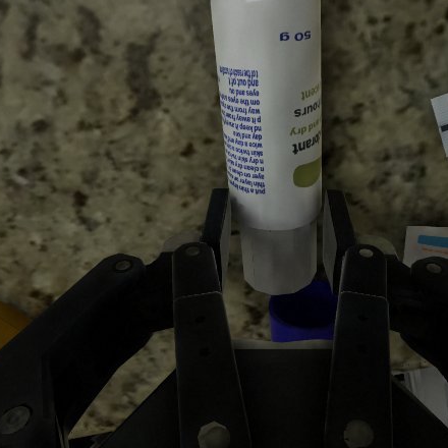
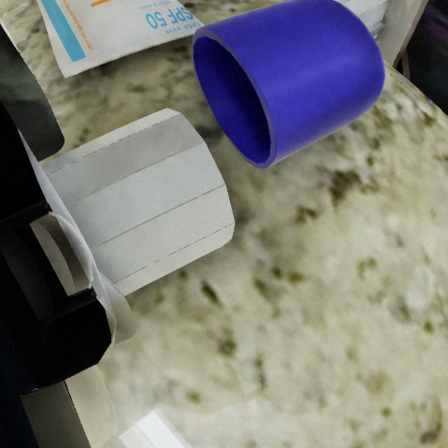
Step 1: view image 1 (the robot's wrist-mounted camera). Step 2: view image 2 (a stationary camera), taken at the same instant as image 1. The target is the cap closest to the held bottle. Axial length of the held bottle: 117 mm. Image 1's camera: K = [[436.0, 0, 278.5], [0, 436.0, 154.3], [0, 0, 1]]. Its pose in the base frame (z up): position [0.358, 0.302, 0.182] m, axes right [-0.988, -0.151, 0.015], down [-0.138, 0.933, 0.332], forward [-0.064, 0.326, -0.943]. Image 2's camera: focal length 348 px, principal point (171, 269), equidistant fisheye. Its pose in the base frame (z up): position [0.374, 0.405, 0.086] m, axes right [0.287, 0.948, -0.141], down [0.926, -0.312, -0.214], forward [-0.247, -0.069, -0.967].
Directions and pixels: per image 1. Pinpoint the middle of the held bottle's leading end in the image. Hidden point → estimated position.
(279, 268)
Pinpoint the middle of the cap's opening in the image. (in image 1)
(309, 302)
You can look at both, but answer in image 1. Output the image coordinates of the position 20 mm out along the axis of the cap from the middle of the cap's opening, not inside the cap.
(308, 264)
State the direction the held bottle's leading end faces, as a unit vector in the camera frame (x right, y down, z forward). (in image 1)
[0.04, 0.90, 0.44]
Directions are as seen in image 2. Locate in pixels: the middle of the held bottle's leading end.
(195, 176)
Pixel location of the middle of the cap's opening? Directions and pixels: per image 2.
(229, 101)
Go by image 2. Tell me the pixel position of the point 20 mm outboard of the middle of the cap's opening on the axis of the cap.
(155, 137)
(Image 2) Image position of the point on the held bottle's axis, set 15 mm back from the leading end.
(134, 205)
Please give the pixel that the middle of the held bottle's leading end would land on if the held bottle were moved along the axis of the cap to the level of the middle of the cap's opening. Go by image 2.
(259, 144)
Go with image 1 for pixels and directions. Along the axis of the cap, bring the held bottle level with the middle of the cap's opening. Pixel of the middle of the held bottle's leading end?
(280, 300)
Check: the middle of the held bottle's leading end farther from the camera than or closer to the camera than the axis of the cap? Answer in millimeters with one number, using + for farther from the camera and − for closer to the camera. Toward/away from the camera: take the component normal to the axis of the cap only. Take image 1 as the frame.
+2
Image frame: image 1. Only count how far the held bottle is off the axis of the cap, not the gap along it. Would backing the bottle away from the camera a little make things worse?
Yes
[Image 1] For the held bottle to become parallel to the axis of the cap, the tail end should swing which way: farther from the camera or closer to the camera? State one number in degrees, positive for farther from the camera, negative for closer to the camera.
+7.4
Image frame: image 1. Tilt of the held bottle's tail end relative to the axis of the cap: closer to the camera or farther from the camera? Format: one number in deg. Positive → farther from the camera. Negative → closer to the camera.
-7.4
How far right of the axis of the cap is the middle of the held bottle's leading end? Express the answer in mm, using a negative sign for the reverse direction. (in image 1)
-13
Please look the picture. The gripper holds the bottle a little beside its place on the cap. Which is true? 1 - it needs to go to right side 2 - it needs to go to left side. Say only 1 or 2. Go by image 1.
1
